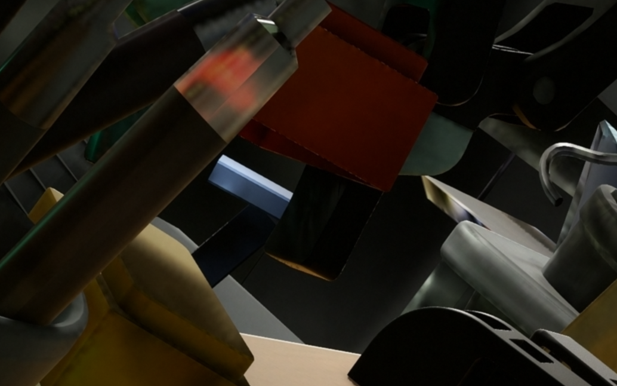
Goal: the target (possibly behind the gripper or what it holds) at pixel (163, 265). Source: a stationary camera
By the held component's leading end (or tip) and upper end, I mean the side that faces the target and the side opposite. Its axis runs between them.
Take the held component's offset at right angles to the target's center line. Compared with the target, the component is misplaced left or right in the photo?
Left

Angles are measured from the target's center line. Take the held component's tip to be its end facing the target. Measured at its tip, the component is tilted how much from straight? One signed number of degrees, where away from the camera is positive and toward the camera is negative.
-10°

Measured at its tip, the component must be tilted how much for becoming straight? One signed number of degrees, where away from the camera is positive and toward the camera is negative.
+10°

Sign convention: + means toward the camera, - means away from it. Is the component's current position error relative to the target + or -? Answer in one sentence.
The error is -.

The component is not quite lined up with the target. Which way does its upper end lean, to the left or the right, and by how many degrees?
To the left, 9°
